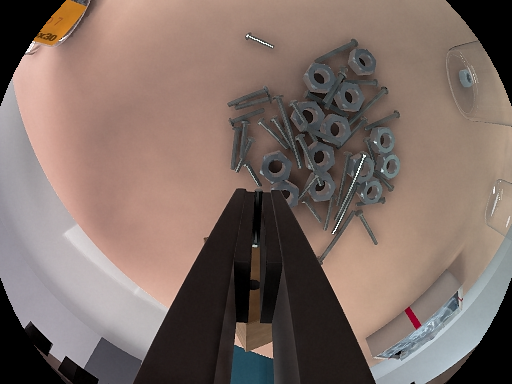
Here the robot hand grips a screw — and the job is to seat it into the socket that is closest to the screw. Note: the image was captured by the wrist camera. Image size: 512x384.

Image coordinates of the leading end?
(255, 245)

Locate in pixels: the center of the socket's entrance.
(253, 284)

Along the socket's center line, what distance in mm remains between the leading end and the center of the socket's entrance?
22 mm

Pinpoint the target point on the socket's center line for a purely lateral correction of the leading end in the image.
(254, 248)

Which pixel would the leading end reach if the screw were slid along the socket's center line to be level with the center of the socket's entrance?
(253, 281)
